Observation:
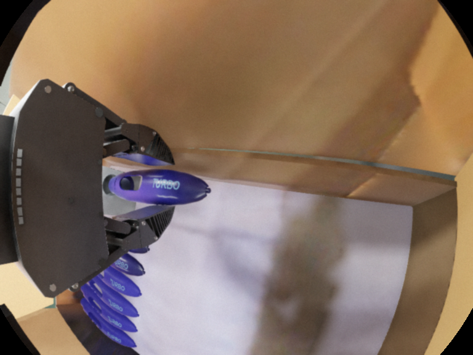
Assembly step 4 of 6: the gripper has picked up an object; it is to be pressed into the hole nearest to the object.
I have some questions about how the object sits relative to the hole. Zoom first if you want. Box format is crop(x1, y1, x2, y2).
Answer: crop(60, 130, 160, 230)
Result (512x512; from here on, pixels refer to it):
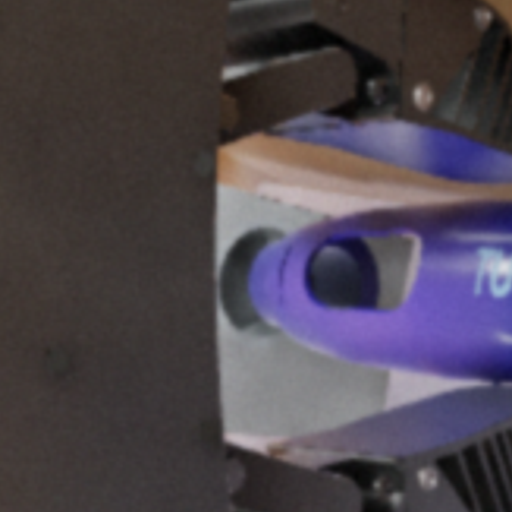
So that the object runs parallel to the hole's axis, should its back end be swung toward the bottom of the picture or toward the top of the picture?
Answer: down
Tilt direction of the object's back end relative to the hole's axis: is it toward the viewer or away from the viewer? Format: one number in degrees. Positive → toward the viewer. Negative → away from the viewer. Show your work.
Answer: If it were straight, the object would be seen about 33° from end-on
It's seen about 27° from end-on
Its back end leans 33 - 27 = 6° toward the viewer, so its leading end points away from the viewer
So: 6
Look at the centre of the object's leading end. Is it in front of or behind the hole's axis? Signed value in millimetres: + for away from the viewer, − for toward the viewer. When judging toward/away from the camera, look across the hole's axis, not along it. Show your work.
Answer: Leading end at [283, 283], hole at [263, 282]
Gap along the axis ≈ 2.2 mm
Pushed straight in, it lands at [279, 282]
Its miss has a component of 15.6 px away from the viewer
Scale that way ≈ 2.83 px/mm
Offset = 15.6 / 2.83 = 5.5 mm
So: 5.5
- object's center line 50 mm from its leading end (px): [373, 287]
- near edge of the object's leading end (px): [247, 274]
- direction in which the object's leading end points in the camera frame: [-0.90, 0.01, 0.43]
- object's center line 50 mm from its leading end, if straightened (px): [385, 310]
